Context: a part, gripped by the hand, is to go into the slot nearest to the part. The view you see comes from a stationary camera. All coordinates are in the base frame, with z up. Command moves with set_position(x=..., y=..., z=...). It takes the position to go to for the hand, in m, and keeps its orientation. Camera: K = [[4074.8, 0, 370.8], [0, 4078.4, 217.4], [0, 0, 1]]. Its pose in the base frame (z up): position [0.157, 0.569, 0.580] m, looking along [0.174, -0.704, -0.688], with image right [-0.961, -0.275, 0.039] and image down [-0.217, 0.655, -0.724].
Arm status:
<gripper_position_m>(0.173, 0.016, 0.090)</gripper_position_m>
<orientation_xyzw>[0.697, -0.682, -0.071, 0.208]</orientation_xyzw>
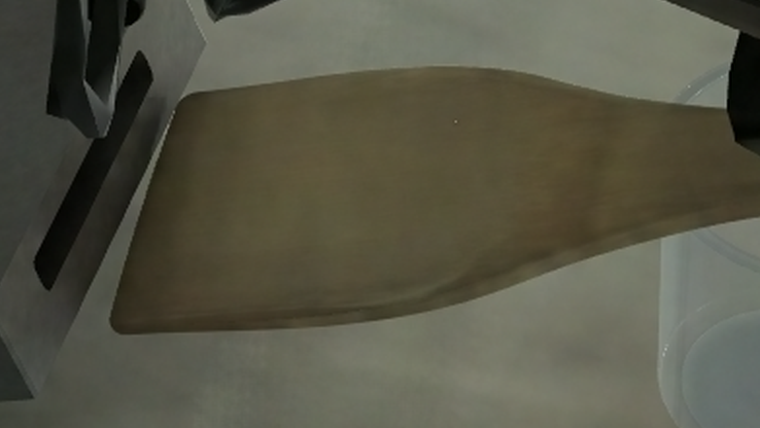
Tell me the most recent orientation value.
[0.697, -0.682, -0.071, 0.208]

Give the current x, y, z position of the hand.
(0.173, 0.016, 0.090)
